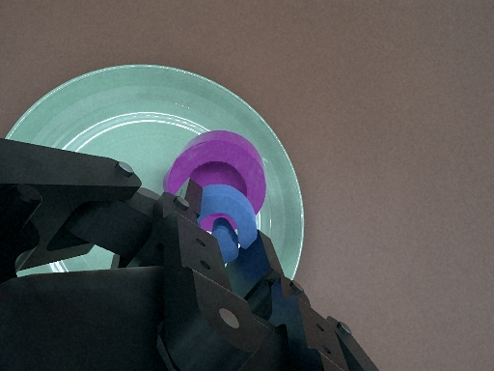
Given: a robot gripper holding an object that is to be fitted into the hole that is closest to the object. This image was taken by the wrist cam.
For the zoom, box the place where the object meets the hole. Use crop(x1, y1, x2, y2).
crop(120, 100, 300, 280)
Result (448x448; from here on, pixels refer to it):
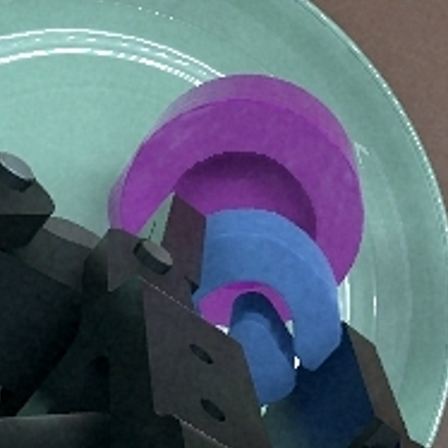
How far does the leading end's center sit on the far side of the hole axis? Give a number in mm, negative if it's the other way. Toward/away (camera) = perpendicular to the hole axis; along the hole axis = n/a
-5.1
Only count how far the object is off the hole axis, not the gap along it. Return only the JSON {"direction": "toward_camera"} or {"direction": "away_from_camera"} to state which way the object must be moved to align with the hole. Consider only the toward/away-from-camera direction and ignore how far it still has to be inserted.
{"direction": "away_from_camera"}
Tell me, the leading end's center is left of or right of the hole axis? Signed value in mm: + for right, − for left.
3.1
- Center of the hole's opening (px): x=242, y=220
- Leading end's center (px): x=246, y=291
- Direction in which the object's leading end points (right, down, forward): [-0.01, -0.34, 0.94]
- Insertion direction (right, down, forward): [-0.01, -0.34, 0.94]
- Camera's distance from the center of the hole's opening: 21.0 cm
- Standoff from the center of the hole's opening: 47.0 mm
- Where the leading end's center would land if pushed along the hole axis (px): x=259, y=201
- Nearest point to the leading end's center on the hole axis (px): x=225, y=314
